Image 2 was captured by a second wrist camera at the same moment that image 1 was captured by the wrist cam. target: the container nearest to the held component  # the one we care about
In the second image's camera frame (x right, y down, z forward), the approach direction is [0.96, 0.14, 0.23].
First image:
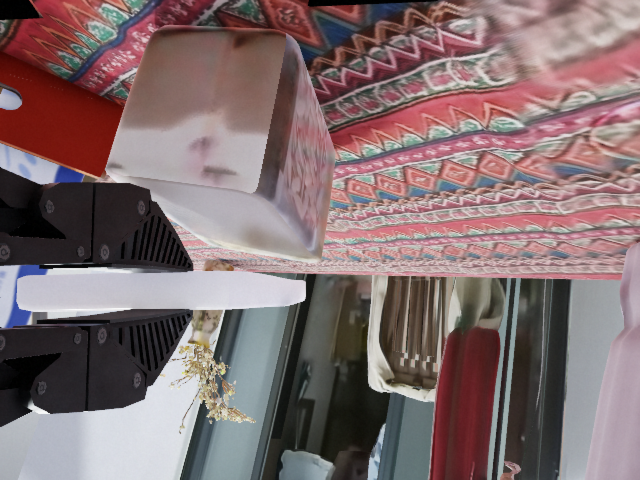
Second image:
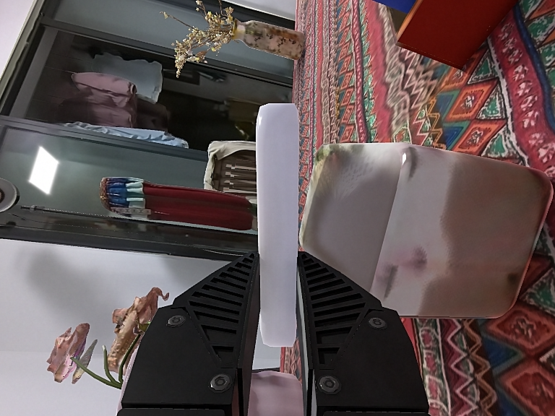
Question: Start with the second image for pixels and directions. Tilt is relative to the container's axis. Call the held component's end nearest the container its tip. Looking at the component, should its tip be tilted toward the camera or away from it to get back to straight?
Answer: away
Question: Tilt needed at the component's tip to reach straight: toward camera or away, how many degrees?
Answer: Away, 13.1°
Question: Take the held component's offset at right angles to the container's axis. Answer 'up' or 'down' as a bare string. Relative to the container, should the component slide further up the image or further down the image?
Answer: down
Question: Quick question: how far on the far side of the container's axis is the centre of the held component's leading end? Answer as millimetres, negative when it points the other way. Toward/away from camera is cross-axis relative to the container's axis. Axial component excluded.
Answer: -17.1
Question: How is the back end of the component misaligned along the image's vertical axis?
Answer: Tilted down
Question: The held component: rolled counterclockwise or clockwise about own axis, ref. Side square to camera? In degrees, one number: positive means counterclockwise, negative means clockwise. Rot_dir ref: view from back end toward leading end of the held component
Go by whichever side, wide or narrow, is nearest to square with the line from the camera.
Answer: -10.3
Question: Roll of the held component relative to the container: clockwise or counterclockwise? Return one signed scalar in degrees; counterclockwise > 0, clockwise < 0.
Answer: -3.7
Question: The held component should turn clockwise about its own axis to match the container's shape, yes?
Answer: No
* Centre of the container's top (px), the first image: (230, 225)
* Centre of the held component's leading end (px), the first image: (185, 276)
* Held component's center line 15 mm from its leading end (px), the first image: (184, 300)
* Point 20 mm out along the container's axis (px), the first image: (222, 253)
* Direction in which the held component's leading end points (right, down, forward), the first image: [-0.02, -0.99, 0.11]
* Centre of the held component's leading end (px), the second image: (291, 187)
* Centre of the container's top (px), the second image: (335, 210)
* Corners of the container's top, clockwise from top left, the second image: (316, 144), (413, 143), (367, 325), (296, 242)
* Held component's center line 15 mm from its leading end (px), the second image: (269, 187)
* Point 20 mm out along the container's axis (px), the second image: (310, 206)
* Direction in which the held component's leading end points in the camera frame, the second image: [1.00, -0.01, 0.00]
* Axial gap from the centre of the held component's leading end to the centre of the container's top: 41.7 mm
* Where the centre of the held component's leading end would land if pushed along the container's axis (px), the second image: (347, 196)
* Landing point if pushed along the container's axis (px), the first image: (202, 215)
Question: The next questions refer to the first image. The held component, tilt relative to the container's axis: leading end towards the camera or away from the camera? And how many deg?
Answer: 5.2 degrees towards
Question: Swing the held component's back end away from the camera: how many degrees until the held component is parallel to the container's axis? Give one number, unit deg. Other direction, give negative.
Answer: -5.2
